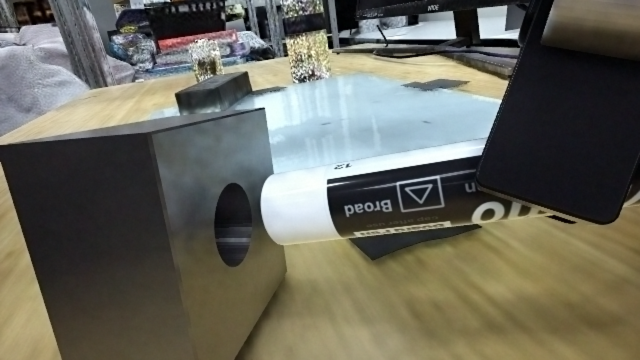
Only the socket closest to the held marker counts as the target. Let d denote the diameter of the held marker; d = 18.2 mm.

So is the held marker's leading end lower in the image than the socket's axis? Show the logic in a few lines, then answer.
Leading end at (278, 209), socket at (235, 224)
Gap along the axis ≈ 13.4 mm
Pushed straight in, it lands at (229, 210)
Its miss has a component of 13.6 px toward the top of the picture
Scale that way ≈ 3.77 px/mm
Offset = 13.6 / 3.77 = 3.6 mm
Final answer: no
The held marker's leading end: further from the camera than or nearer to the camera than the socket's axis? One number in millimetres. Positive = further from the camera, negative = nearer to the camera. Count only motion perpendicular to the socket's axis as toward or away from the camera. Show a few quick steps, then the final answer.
Leading end at (278, 209), socket at (235, 224)
Gap along the axis ≈ 13.4 mm
Pushed straight in, it lands at (229, 210)
Its miss has a component of 5.1 px nearer to the camera
Scale that way ≈ 1.7 px/mm
Offset = 5.1 / 1.7 = 3.0 mm
Final answer: -3.0
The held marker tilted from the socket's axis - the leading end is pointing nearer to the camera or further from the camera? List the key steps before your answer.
If it were straight, the held marker would be seen about 70° from end-on
It's seen about 61° from end-on
Its rear end leans 70 - 61 = 9° nearer to the camera, so its leading end points further from the camera
Final answer: further
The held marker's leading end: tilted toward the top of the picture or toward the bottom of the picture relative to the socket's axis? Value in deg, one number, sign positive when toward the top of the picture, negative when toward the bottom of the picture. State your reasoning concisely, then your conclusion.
Leading end at (278, 209)
30 mm back along its center line: (394, 192)
If it were straight, that would be at (398, 205)
The difference has a component of 12.1 px toward the top of the picture
At about 4.33 px/mm, that's 12.1 / 4.33 = 2.8 mm
Its rear end leans asin(2.8 / 30) = 5° that way, so its leading end points toward the bottom of the picture
Final answer: -5
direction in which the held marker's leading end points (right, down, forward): [-0.91, 0.15, 0.38]
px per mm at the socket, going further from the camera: 1.7
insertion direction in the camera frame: [-0.97, 0.05, 0.23]
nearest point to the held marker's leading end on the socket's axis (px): (282, 223)
